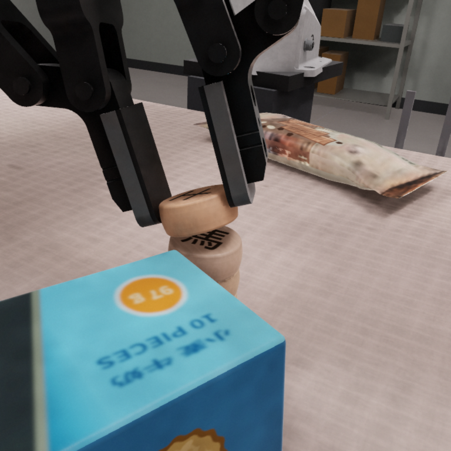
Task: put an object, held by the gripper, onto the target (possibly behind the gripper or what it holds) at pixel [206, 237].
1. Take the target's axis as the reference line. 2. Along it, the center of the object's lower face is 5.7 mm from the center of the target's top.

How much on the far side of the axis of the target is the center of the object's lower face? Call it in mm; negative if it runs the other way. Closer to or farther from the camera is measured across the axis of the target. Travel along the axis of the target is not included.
-2
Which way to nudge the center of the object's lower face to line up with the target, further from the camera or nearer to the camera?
Further
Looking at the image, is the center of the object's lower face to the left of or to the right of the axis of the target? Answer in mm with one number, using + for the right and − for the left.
-1
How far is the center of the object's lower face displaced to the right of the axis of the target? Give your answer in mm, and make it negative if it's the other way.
-1
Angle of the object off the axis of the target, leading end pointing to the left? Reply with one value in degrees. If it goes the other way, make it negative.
-17
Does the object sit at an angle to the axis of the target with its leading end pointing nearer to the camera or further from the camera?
Nearer
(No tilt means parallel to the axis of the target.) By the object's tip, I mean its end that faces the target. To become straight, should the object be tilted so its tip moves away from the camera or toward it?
It should be tilted so its tip moves away from the camera.
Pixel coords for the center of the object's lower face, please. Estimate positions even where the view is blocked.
(202, 225)
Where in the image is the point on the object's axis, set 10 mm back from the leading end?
(194, 195)
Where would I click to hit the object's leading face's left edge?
(166, 234)
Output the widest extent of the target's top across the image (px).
72 px
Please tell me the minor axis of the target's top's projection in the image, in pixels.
34 px
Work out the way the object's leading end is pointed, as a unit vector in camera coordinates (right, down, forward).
[0.25, 0.94, 0.23]
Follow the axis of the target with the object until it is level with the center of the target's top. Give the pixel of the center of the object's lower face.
(202, 240)
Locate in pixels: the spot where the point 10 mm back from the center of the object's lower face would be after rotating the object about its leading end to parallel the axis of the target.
(203, 196)
